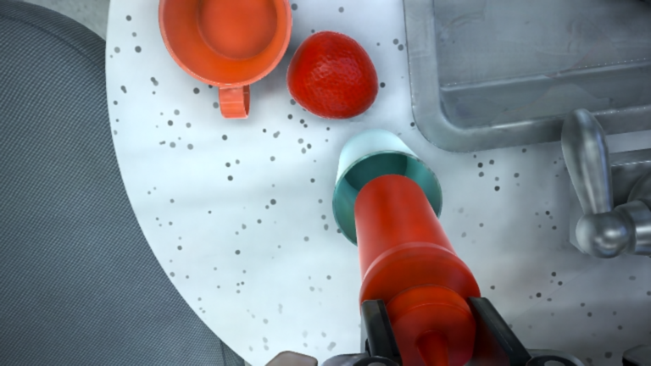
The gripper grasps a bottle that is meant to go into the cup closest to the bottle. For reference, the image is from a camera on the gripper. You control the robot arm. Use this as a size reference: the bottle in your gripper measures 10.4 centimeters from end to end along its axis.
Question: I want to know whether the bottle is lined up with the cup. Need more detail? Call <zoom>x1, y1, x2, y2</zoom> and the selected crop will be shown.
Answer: <zoom>220, 36, 550, 366</zoom>
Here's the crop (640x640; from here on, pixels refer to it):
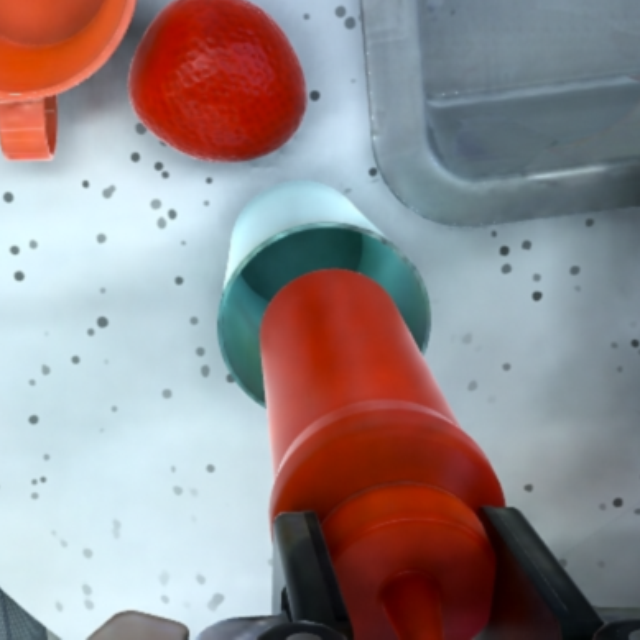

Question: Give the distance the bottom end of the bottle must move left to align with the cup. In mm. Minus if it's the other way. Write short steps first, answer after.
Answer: Leading end at (329, 331), cup at (324, 326)
Gap along the axis ≈ 3.6 mm
Pushed straight in, it lands at (327, 325)
Its miss has a component of 3.2 px right
Scale that way ≈ 4.47 px/mm
Offset = 3.2 / 4.47 = 0.7 mm
Answer: 0.7

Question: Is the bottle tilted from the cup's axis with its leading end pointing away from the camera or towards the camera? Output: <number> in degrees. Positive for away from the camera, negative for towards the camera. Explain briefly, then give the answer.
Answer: If it were straight, the bottle would be seen about 21° from end-on
It's seen about 26° from end-on
Its rear end leans 26 - 21 = 5° away from the camera, so its leading end points towards the camera
Answer: -5
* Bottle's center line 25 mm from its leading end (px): (345, 384)
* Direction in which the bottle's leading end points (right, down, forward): [-0.02, -0.39, 0.92]
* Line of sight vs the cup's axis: 21°
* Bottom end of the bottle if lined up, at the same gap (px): (326, 331)
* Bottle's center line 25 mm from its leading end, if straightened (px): (343, 374)
